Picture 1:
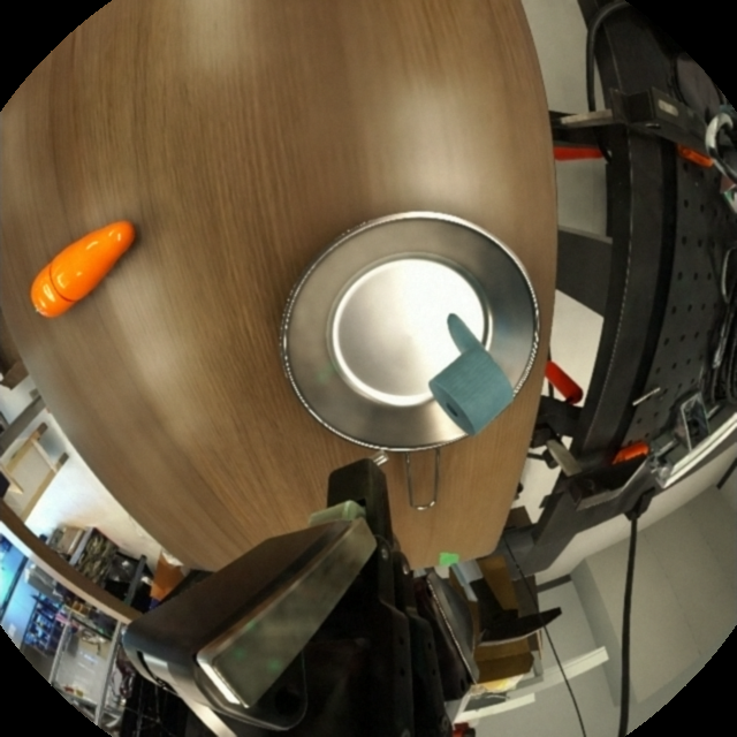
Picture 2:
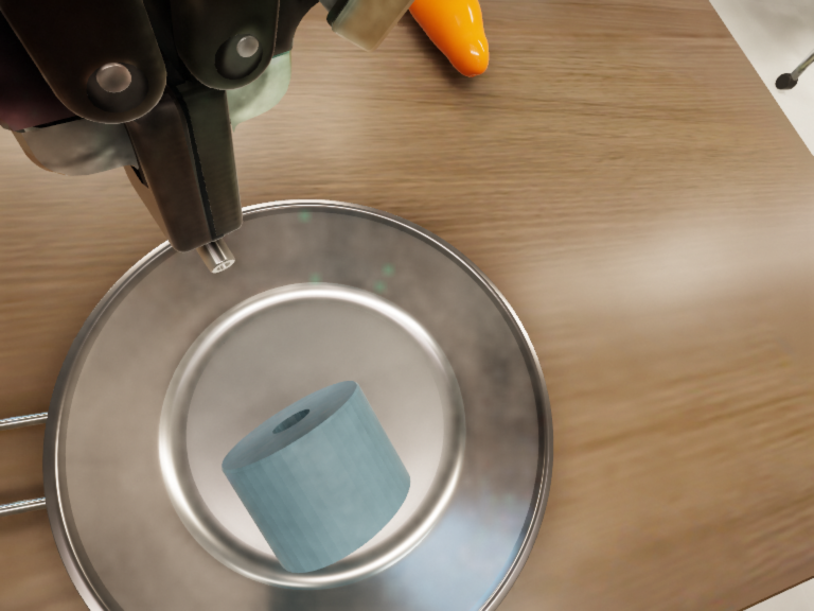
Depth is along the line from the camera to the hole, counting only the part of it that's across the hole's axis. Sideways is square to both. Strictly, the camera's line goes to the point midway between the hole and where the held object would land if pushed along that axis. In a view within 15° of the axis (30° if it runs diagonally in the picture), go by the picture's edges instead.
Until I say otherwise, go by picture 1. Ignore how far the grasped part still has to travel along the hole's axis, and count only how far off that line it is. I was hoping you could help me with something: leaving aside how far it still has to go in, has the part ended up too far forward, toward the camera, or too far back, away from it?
forward
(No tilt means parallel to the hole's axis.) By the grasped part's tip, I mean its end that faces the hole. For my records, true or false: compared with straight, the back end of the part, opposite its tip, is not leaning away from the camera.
False
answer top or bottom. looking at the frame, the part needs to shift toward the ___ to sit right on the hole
bottom
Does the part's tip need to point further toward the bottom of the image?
No
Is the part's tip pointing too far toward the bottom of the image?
Yes
